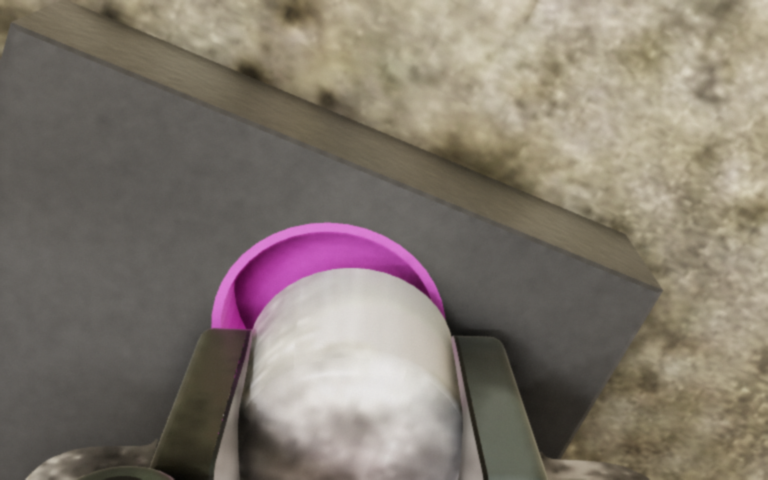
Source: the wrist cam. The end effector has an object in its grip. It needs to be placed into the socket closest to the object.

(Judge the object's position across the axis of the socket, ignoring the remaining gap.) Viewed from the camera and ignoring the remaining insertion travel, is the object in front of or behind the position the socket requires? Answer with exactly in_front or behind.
behind
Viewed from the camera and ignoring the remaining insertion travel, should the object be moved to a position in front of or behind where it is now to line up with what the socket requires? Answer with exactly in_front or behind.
in_front
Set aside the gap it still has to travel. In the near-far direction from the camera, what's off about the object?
It's too far from the camera.
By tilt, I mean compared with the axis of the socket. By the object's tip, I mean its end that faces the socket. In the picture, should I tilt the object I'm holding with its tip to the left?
No
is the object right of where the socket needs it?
yes
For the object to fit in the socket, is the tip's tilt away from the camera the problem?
No
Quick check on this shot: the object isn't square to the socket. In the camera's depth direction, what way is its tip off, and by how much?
Toward the camera, 3°
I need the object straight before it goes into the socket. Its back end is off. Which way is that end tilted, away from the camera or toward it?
Away from the camera.
